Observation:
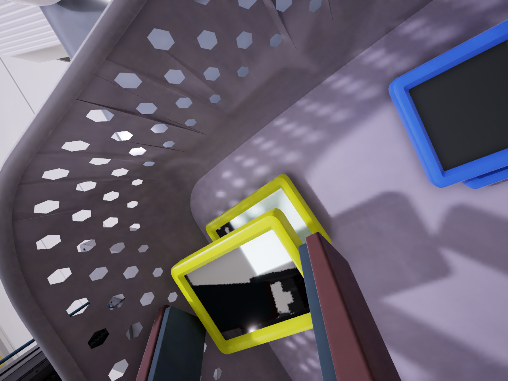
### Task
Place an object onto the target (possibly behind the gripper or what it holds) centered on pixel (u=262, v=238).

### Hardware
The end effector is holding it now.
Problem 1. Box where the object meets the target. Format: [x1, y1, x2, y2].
[120, 80, 410, 370]
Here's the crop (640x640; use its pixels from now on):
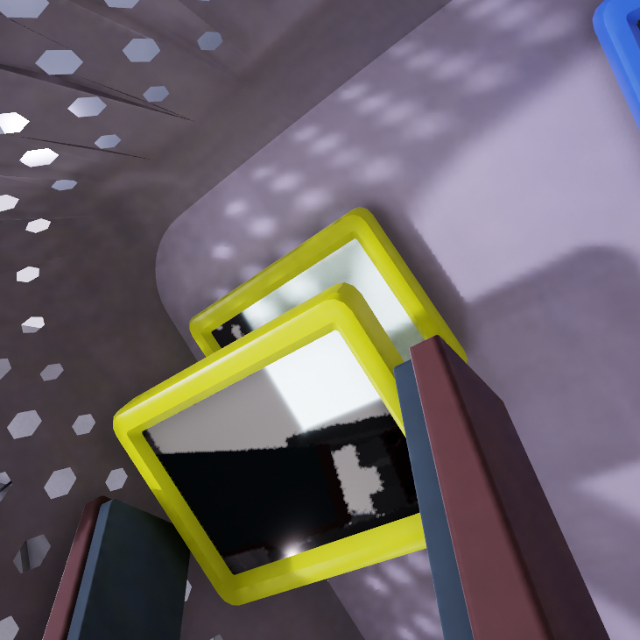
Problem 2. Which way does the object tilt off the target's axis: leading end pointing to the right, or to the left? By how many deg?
left, 0.2°
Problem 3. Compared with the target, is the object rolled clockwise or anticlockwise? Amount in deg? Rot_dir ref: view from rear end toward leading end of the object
clockwise, 2.1°
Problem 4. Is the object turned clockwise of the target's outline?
Yes.
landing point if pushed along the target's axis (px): [333, 374]
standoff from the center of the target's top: 28.0 mm
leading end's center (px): [291, 445]
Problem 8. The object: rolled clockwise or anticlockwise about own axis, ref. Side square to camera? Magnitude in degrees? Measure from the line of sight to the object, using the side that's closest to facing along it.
clockwise, 29.4°
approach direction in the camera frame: [0.33, -0.22, 0.92]
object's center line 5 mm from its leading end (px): [281, 462]
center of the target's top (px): [314, 349]
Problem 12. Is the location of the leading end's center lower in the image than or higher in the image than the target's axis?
lower
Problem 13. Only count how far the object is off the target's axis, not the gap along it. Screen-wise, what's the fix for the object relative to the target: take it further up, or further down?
Take it further up on the screen.
